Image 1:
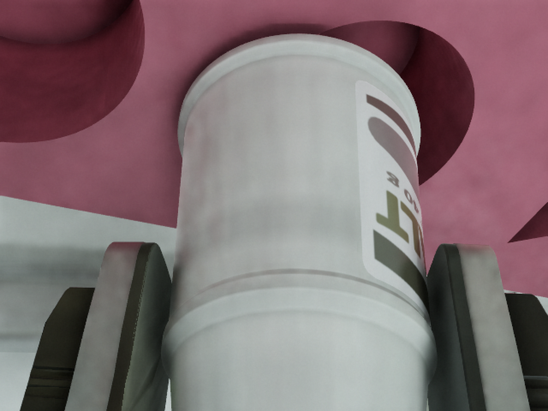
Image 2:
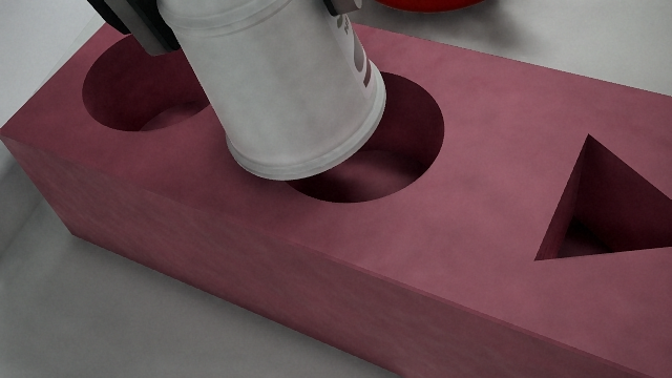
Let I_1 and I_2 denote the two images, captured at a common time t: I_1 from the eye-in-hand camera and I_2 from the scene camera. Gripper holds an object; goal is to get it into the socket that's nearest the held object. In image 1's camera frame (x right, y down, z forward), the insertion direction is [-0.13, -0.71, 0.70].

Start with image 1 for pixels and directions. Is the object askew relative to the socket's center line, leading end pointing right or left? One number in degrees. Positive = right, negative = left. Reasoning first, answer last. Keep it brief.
Leading end at x=298, y=137
50 mm back along its center line: x=293, y=376
If it were straight, that would be at x=357, y=370
The difference has a component of 62.9 px left
At about 7.32 px/mm, that's 62.9 / 7.32 = 8.6 mm
Its tail end leans asin(8.6 / 50) = 10° that way, so its leading end points right
Final answer: 10
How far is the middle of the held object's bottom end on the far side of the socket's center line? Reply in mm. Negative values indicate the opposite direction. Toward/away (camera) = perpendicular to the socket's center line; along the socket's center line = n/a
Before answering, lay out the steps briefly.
Image 1: leading end at x=298, y=137, socket at x=357, y=129
Image 2: leading end at x=305, y=113, socket at x=355, y=132
Let g be the gap along the axis, d the offset away from image 1's camera, and s the offset to the right in image 1
s ≈ -11.7 mm
In image 1 it looks -2.6 mm out along the axis: 0.66 g + 0.75 d + 0.05 s = -2.6
In image 2 it looks 7.4 mm out along the axis: 0.68 g - 0.73 d + 0.08 s = 7.4
Solving: g = 4.8 mm, d = -6.9 mm
Final answer: -6.9
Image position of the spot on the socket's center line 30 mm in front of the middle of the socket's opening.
x=398, y=239
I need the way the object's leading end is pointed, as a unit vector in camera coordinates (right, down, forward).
[0.04, -0.72, 0.69]
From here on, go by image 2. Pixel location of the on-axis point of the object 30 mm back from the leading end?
x=262, y=31
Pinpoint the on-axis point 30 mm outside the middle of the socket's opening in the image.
x=339, y=48
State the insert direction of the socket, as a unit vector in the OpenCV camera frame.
[0.14, 0.61, 0.78]
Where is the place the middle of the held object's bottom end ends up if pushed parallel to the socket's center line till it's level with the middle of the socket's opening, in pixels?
x=308, y=125
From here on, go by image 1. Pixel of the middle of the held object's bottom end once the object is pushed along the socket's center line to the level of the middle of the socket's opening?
x=294, y=122
